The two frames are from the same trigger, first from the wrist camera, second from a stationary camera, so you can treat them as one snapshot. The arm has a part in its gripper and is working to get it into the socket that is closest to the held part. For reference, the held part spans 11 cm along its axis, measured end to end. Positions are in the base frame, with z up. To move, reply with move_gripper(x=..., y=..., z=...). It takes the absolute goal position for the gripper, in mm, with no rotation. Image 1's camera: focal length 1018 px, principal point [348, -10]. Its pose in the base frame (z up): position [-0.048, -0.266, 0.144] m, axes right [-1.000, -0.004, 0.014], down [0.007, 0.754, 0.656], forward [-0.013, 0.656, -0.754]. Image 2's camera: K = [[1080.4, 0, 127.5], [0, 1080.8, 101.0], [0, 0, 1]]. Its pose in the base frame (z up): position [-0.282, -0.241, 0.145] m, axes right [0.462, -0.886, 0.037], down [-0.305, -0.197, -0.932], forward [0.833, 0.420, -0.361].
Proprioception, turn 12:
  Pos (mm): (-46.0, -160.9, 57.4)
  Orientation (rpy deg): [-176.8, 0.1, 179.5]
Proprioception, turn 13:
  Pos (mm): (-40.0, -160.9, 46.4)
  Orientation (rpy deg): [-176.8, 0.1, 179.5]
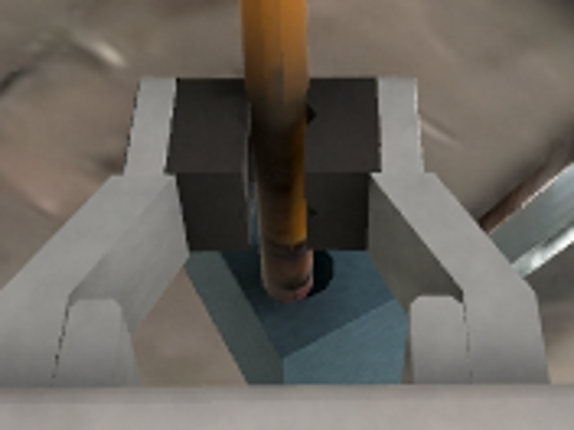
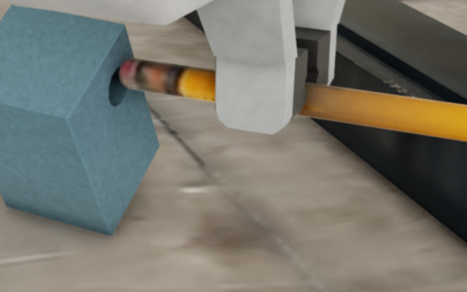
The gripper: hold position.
move_gripper(x=-40.0, y=-160.9, z=46.4)
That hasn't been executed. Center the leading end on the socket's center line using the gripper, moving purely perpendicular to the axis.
move_gripper(x=-42.0, y=-160.9, z=43.0)
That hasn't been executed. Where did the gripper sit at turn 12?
(-46.0, -160.9, 57.4)
